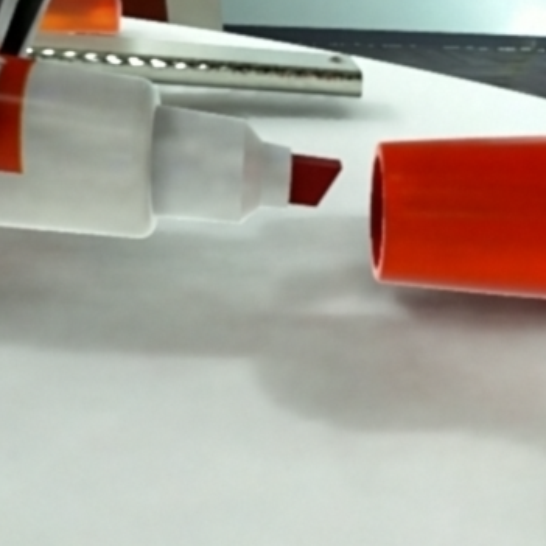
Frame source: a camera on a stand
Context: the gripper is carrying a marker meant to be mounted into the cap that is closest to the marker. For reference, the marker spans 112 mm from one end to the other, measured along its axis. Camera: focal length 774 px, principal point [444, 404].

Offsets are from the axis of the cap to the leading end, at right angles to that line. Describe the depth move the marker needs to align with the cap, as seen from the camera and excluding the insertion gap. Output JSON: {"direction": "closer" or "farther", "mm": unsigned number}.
{"direction": "closer", "mm": 6.2}
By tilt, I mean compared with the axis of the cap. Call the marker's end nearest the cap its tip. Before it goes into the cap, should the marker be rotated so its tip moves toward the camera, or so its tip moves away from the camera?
It should be rotated so its tip moves toward the camera.
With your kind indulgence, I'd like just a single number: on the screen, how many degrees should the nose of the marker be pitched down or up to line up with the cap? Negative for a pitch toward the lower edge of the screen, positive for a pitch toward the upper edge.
+4.8°
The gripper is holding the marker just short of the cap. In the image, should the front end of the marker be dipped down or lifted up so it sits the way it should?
up
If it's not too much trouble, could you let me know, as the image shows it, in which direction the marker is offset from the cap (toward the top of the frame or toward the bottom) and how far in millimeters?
Toward the top of the frame, 3.7 mm
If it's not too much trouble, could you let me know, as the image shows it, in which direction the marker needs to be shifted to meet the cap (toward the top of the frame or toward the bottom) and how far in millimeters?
Toward the bottom of the frame, 3.7 mm
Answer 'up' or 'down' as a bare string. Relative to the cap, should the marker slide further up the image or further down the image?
down
